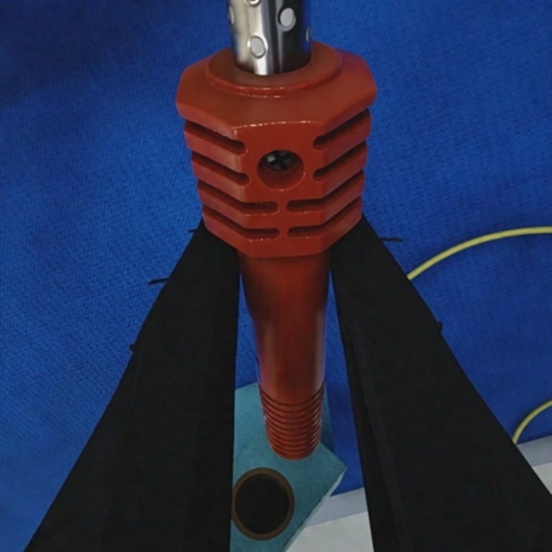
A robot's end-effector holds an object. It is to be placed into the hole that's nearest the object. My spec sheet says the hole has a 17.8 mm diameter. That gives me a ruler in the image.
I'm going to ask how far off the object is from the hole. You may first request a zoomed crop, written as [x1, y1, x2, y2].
[130, 270, 410, 550]
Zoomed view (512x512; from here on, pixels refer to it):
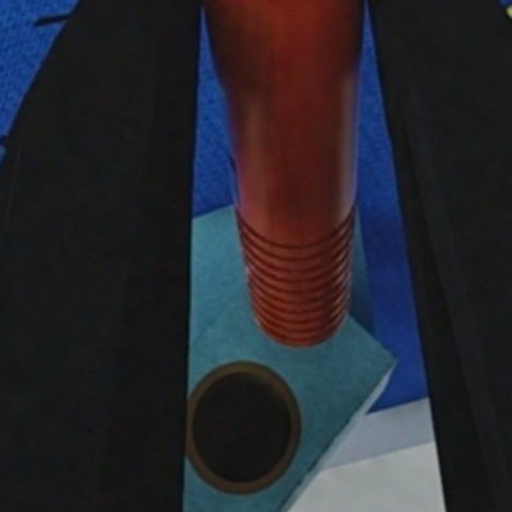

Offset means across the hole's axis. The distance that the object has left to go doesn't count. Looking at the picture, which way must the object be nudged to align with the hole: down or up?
Down

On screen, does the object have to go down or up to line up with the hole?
Down

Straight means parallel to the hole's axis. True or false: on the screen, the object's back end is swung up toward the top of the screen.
True

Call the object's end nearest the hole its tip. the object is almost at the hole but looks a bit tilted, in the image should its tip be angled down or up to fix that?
its tip should be angled up.

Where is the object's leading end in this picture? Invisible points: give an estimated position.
x=300, y=299

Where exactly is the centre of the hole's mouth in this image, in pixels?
x=241, y=425

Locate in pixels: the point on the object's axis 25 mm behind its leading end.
x=296, y=227

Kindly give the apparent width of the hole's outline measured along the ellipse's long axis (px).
110

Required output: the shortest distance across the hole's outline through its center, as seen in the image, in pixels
98

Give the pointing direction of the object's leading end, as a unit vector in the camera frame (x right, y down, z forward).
[0.05, 0.69, 0.72]

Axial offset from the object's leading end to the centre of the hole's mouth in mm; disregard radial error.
Hard to tell from nearly end-on: roughly 14 to 31 mm. A side view would help.

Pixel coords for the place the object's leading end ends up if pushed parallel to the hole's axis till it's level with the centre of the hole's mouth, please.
x=302, y=324

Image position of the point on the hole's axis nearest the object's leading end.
x=231, y=412

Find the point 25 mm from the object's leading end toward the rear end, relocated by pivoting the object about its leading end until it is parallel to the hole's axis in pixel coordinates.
x=296, y=258

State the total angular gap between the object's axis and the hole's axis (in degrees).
11
